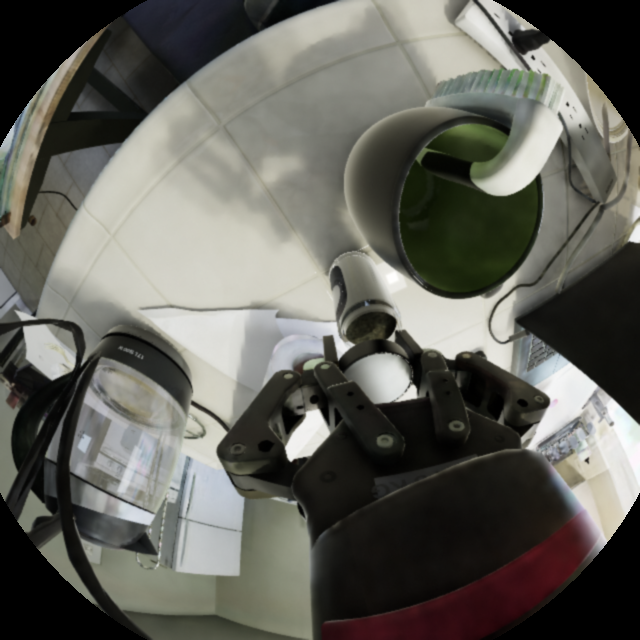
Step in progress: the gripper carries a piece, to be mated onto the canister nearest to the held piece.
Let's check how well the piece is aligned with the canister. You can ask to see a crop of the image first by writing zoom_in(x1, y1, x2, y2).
zoom_in(250, 280, 410, 440)
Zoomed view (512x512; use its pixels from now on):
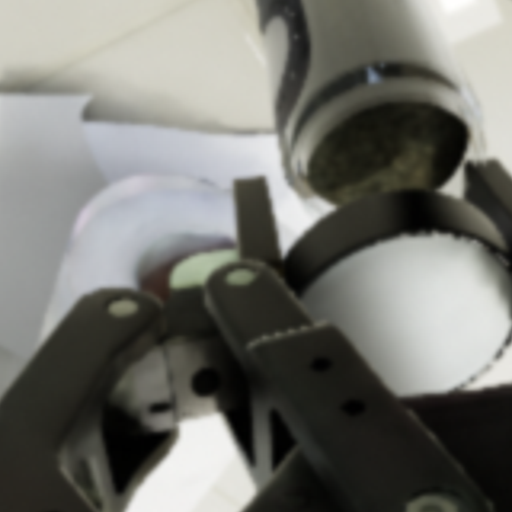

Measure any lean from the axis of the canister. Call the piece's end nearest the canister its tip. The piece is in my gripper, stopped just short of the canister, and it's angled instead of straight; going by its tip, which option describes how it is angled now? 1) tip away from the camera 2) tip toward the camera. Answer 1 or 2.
1

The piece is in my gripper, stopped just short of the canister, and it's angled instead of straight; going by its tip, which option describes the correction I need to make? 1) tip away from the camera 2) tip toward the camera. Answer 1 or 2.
2

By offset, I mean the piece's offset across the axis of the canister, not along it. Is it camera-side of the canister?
No.

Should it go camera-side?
Yes.

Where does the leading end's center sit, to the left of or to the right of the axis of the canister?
Left
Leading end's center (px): [391, 288]
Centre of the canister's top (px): [387, 155]
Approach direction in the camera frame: [-0.05, -0.62, 0.78]
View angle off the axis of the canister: 42°
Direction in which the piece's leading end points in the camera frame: [-0.04, -0.48, 0.87]
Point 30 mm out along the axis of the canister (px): [420, 263]
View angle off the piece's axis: 43°
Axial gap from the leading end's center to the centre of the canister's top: 28.4 mm
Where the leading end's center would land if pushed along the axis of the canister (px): [365, 186]
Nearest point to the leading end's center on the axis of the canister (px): [418, 257]
